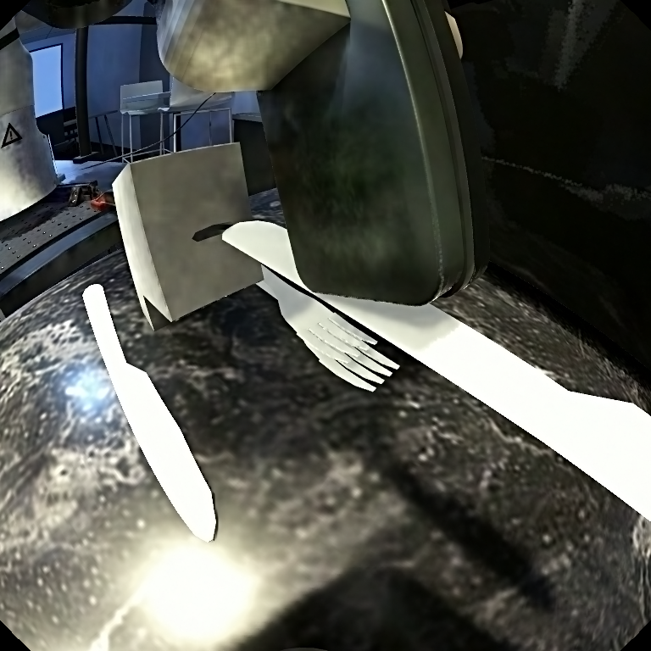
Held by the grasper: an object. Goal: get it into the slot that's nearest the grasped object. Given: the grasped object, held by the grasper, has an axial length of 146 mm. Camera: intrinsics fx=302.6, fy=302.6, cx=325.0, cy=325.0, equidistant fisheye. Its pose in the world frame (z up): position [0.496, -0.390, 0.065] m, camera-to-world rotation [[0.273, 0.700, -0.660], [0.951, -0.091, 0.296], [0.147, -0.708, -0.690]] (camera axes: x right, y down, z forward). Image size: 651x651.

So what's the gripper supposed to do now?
Tilt the object's rear end 11.0° up in the image, pivoting on its leading end. Shift the object 1.5 mm down in the image and 3.5 mm away from the camera. Then push it straight in.
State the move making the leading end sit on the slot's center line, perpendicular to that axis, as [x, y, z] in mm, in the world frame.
[-0.6, 2.9, -2.3]
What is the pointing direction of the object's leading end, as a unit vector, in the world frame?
[-0.90, -0.41, -0.18]
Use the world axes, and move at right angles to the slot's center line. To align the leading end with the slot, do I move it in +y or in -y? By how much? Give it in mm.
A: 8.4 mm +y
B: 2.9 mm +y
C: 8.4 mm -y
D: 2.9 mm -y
B
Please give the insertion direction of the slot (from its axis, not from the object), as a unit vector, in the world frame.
[-0.82, -0.45, -0.35]
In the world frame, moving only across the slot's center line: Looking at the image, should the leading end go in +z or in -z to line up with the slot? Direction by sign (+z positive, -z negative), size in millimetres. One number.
-2.3
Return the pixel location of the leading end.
[238, 225]
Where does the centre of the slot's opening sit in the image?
[214, 230]
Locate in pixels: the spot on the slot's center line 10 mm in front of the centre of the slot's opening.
[229, 231]
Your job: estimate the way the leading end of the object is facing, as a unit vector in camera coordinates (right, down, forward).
[-0.66, -0.46, 0.60]
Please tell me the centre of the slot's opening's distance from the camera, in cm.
9.2 cm
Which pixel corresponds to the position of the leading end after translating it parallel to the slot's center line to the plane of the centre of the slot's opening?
[203, 225]
